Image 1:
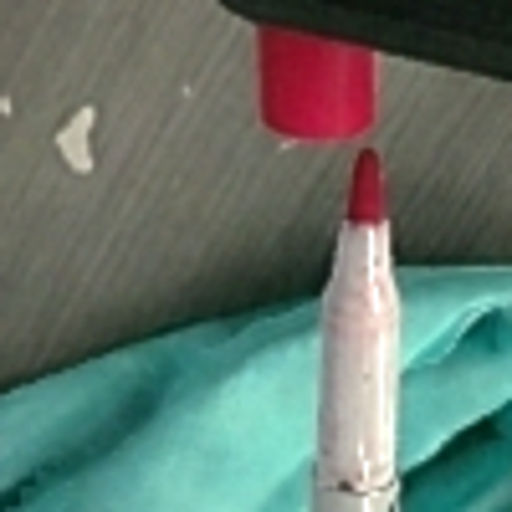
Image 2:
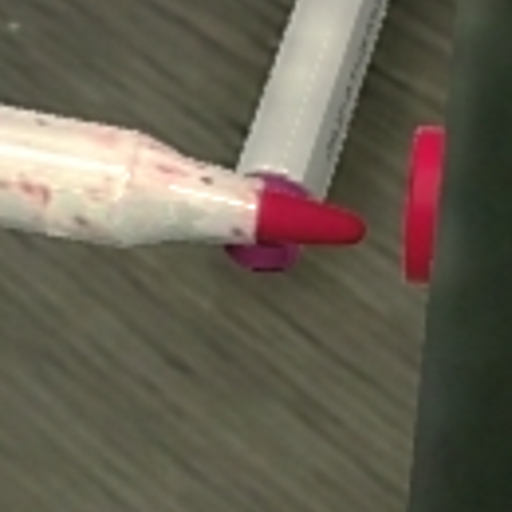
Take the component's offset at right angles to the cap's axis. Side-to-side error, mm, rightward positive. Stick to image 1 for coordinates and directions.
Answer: 4.9 mm

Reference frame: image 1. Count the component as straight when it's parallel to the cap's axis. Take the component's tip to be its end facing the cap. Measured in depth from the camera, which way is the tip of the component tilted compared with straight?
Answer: Away from the camera

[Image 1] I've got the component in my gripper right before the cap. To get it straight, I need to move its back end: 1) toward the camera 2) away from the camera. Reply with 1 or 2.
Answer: 2

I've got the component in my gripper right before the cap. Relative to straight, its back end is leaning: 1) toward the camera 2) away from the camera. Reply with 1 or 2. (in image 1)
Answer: 1
